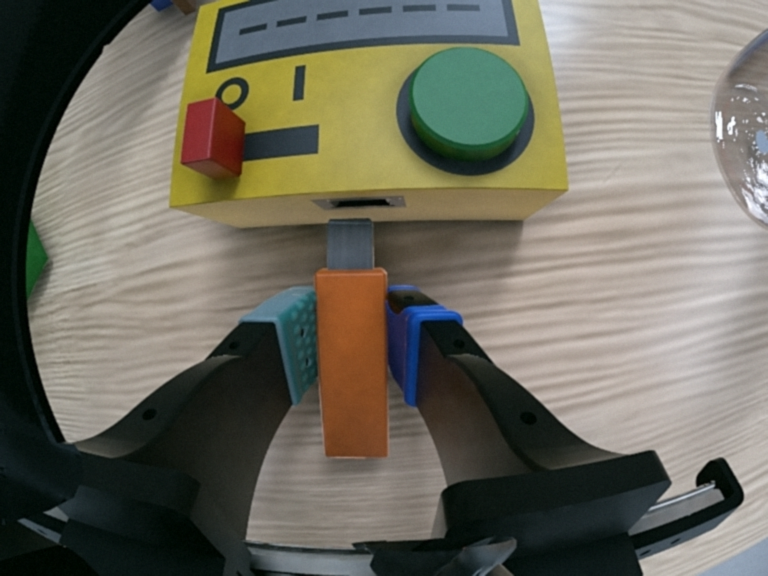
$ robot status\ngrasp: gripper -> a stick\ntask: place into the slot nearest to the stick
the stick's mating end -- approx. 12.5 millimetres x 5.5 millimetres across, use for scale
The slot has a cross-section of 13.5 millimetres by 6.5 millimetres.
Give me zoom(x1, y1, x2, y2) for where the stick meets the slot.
zoom(240, 140, 480, 380)
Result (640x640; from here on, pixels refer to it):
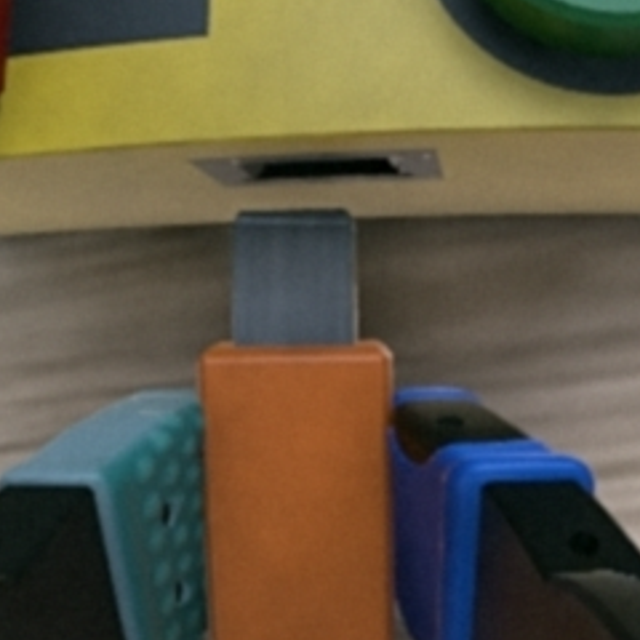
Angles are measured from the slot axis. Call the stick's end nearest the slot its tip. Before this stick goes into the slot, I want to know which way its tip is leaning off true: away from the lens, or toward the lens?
Toward the lens
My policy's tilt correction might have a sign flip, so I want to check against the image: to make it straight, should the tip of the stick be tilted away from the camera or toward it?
The tip should be tilted away from the camera.
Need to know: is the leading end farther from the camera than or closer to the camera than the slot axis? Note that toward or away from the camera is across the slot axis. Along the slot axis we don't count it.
farther
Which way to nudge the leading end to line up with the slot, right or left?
right
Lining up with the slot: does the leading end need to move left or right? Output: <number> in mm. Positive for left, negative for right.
-2.8
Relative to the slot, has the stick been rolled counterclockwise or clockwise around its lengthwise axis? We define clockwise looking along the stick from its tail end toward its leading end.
clockwise
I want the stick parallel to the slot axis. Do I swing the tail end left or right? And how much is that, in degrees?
1° left
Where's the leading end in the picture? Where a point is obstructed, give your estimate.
(293, 209)
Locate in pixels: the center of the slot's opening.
(321, 168)
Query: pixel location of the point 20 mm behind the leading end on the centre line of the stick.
(297, 400)
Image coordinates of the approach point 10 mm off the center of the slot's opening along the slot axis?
(321, 266)
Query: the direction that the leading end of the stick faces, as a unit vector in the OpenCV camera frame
[-0.01, -0.99, -0.14]
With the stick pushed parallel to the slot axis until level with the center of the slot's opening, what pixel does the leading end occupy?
(293, 176)
